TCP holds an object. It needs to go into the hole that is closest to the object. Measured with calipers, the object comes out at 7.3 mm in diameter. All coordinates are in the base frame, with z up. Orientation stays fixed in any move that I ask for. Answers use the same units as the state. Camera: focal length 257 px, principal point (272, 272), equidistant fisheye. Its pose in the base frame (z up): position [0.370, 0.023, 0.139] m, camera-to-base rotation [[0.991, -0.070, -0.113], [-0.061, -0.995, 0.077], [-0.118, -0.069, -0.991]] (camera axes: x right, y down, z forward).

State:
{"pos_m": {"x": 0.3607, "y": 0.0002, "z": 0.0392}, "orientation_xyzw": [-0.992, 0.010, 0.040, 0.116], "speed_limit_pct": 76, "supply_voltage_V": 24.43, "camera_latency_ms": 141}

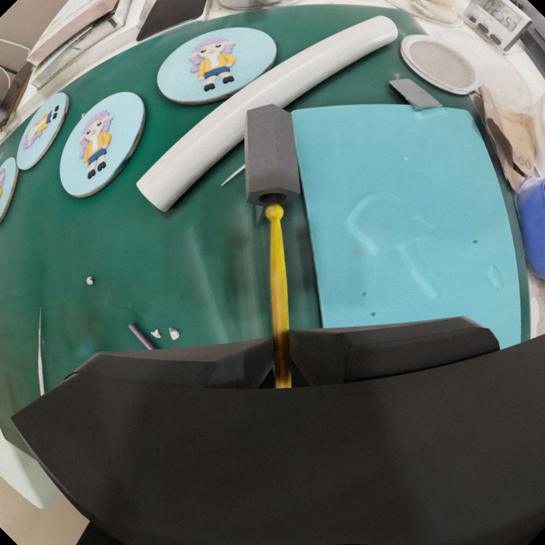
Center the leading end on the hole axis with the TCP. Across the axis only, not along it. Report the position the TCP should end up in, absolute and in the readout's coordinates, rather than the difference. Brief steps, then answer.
Now at {"x": 0.3607, "y": 0.0002, "z": 0.0392}
Move by {"x": -0.0001, "y": 0.0000, "z": 0.0016}
x: 0.3607 - 0.0001 = 0.3606
y: 0.0002 + 0.0000 = 0.0002
z: 0.0392 + 0.0016 = 0.0408
Answer: {"x": 0.3606, "y": 0.0002, "z": 0.0408}
